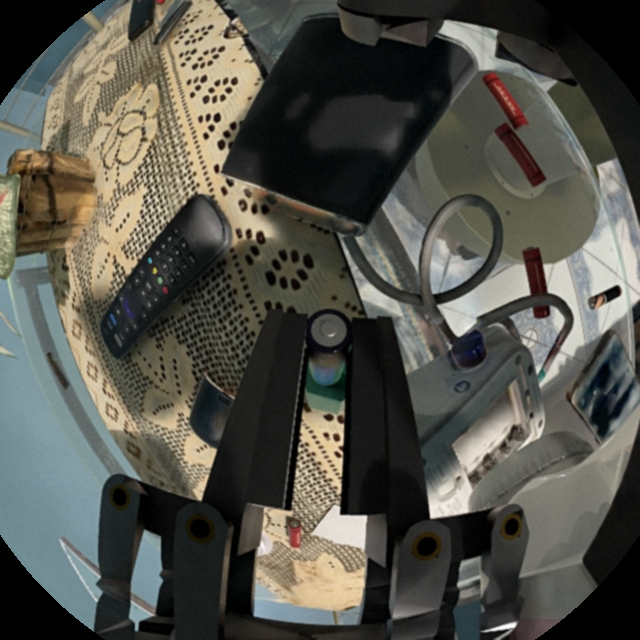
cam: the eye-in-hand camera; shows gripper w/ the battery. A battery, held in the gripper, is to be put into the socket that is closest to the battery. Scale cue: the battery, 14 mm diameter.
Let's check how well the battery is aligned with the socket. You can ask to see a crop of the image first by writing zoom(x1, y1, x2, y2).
zoom(260, 280, 380, 400)
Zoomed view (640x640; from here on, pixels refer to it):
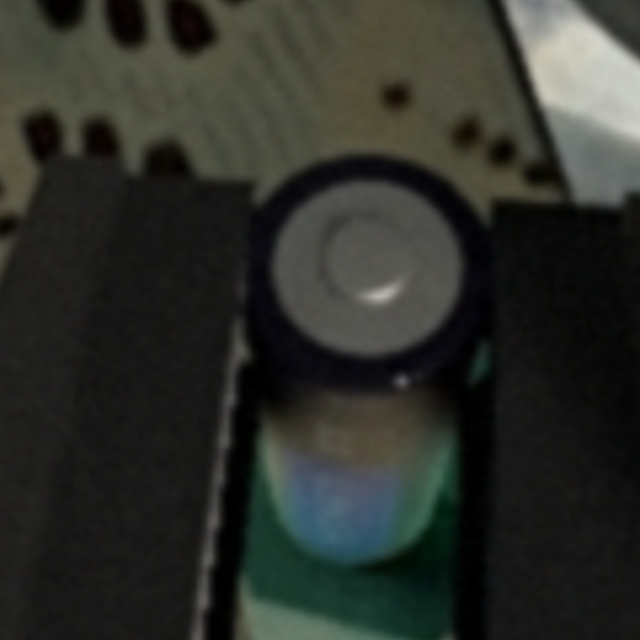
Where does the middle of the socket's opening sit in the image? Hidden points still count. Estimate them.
[388, 472]
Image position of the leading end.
[354, 485]
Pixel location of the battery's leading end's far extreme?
[361, 408]
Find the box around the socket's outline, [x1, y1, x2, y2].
[282, 377, 493, 573]
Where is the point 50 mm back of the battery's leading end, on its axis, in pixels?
[367, 257]
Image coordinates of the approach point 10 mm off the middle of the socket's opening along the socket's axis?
[393, 428]
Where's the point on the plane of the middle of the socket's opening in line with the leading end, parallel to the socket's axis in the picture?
[353, 491]
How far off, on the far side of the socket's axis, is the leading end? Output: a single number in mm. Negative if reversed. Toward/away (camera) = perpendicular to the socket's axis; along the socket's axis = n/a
-2
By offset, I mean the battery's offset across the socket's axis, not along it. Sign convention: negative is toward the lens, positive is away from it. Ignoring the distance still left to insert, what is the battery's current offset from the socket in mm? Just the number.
-2
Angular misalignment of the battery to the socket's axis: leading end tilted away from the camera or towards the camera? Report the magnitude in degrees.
away, 6.8°
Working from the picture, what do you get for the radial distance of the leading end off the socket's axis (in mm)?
3 mm
